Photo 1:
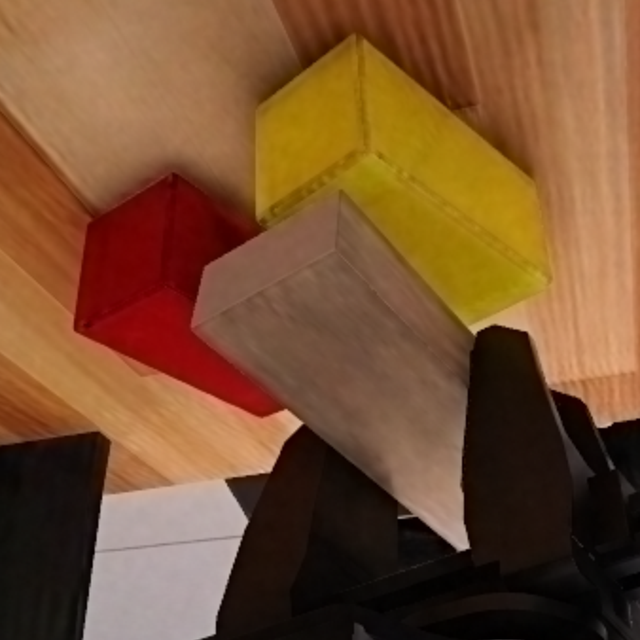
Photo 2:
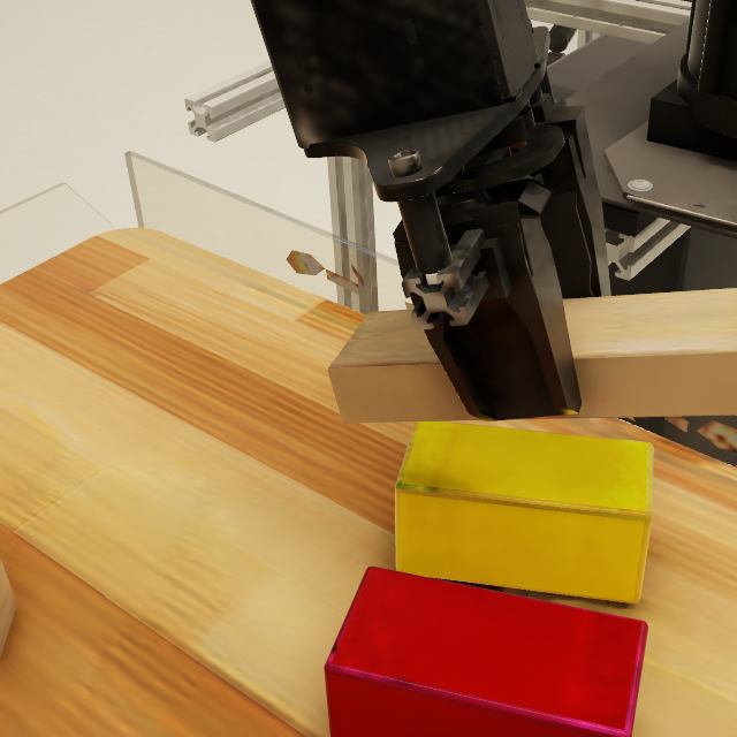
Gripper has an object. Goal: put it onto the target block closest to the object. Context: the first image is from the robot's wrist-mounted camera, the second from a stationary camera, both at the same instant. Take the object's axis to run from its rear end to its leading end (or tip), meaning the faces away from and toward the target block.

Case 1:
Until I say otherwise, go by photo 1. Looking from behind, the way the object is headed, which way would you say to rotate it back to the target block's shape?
Counterclockwise.
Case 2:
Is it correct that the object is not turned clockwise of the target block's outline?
No
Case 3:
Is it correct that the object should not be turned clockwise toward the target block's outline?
Yes
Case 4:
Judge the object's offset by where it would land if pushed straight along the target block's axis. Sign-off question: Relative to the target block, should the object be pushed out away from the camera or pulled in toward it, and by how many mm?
In toward the camera, 4.0 mm
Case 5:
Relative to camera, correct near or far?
Near
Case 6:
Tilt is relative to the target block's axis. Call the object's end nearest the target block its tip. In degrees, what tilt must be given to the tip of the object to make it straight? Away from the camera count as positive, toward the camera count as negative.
-13.8°
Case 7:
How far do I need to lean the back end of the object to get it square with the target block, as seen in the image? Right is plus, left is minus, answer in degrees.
2.5°
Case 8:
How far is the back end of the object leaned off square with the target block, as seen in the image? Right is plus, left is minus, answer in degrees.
-2.5°
